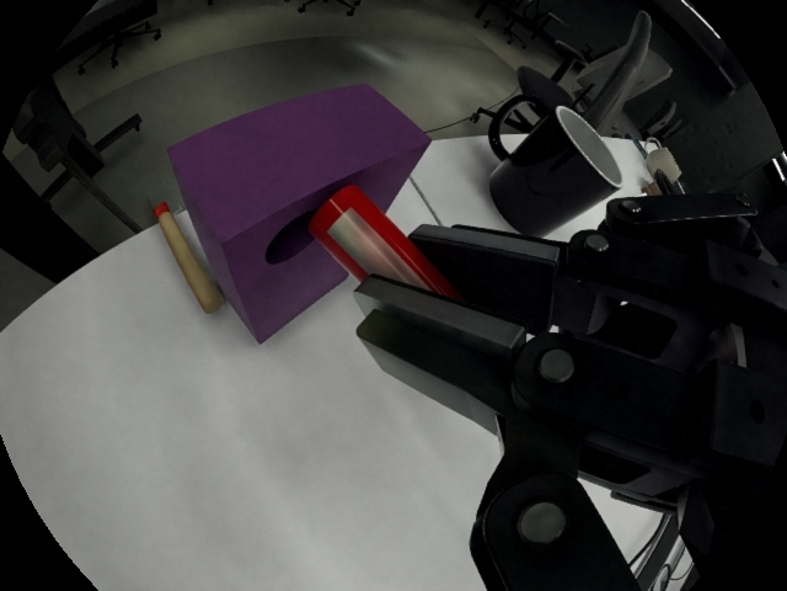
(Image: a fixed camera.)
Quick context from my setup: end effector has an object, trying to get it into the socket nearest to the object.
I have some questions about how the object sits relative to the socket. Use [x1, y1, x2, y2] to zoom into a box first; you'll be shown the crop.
[200, 90, 460, 350]
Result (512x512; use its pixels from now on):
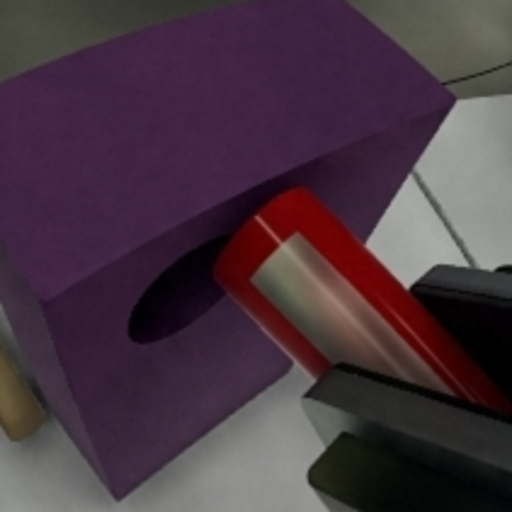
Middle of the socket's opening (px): [192, 290]
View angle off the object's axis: 74 deg
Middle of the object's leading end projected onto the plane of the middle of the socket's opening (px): [253, 225]
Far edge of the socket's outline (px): [212, 306]
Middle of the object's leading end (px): [259, 233]
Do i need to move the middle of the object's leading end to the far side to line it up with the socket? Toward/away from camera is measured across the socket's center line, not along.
Yes
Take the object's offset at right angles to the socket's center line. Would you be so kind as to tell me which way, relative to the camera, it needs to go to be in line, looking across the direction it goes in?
Away from the camera
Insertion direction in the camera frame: [-0.65, -0.76, 0.01]
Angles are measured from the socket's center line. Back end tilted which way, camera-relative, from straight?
Away from the camera.
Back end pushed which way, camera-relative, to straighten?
Toward the camera.
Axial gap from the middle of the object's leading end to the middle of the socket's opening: 0.001 m
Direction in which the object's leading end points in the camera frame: [-0.70, -0.71, -0.09]
